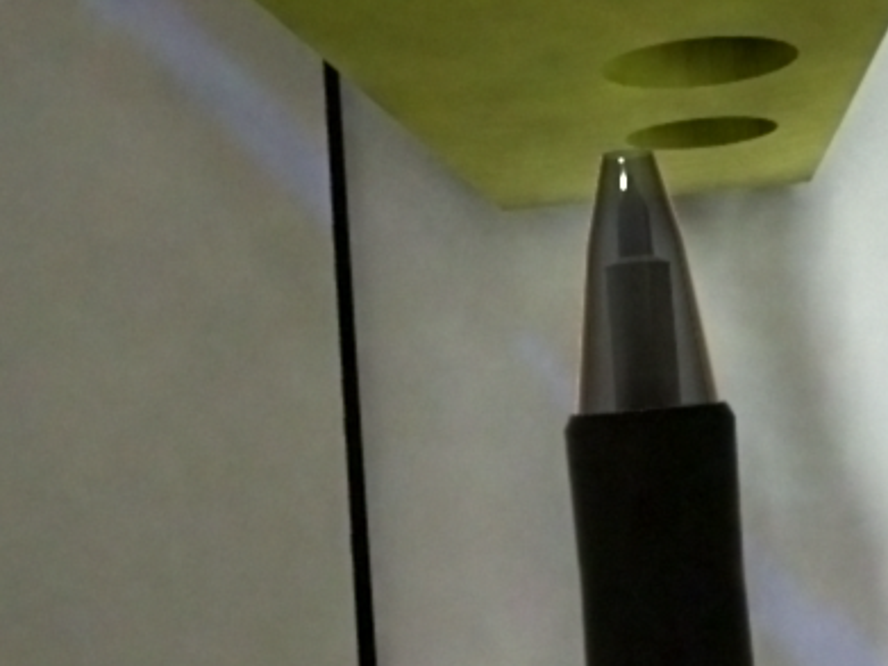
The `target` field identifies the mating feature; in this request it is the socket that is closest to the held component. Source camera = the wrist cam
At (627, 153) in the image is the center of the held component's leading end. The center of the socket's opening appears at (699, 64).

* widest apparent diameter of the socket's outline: 200 px
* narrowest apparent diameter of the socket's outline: 49 px
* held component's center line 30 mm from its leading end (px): (665, 610)
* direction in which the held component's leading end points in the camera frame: [-0.09, -0.99, 0.09]
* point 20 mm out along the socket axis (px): (729, 373)
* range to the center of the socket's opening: 8.5 cm
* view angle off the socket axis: 76°
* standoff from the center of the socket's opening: 5 mm
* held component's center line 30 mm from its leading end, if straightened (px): (669, 610)
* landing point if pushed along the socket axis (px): (621, 83)
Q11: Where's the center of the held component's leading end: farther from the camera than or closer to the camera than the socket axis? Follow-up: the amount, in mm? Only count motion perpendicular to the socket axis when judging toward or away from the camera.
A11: farther, 3 mm
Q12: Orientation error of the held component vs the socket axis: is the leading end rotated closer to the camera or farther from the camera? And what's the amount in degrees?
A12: 0°
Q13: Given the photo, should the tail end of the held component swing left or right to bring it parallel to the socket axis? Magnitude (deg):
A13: 0°
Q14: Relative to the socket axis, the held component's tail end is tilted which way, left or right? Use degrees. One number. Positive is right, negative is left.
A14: 0
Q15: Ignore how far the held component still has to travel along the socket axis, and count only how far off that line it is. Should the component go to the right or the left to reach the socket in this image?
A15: The right
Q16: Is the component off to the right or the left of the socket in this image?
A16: The left
